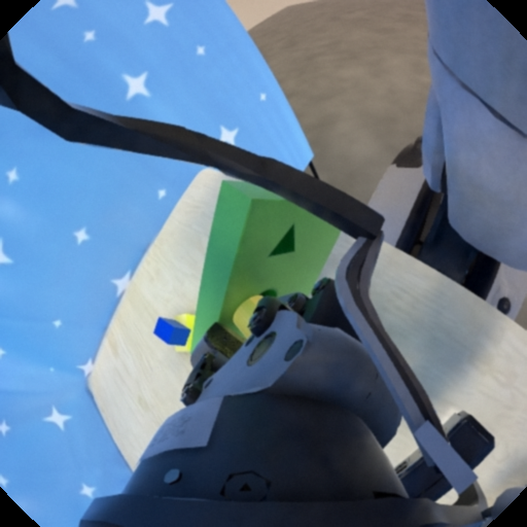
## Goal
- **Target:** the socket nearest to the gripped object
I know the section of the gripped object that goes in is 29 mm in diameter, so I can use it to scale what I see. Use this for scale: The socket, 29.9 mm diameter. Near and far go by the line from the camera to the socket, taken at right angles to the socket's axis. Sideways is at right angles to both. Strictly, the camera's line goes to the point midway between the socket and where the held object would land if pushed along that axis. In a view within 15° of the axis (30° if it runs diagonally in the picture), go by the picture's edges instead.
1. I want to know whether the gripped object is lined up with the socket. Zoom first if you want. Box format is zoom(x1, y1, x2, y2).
zoom(200, 260, 310, 370)
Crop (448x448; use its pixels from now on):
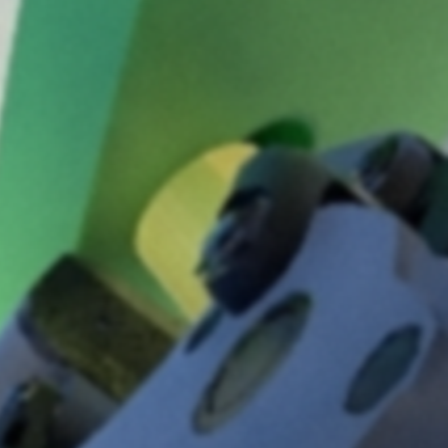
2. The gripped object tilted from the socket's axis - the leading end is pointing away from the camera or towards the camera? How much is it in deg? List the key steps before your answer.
If it were straight, the gripped object would be seen about 63° from end-on
It's seen about 62° from end-on
Its back end leans 63 - 62 = 1° towards the camera, so its leading end points away from the camera
=> 1 degree away
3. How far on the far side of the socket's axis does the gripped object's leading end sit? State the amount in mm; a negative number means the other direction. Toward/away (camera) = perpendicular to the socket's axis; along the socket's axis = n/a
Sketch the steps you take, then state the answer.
Leading end at [202, 206], socket at [252, 182]
Gap along the axis ≈ 0.7 mm
Pushed straight in, it lands at [199, 203]
Its miss has a component of 20.6 px towards the camera
Scale that way ≈ 2.47 px/mm
Offset = 20.6 / 2.47 = 8.3 mm
=> -8.3
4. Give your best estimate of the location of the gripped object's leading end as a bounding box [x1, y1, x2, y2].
[135, 143, 264, 265]
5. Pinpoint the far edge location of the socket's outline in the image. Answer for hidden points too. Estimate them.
[274, 208]
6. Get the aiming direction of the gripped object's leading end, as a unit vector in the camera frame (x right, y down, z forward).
[-0.62, -0.55, 0.56]
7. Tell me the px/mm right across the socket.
5.4
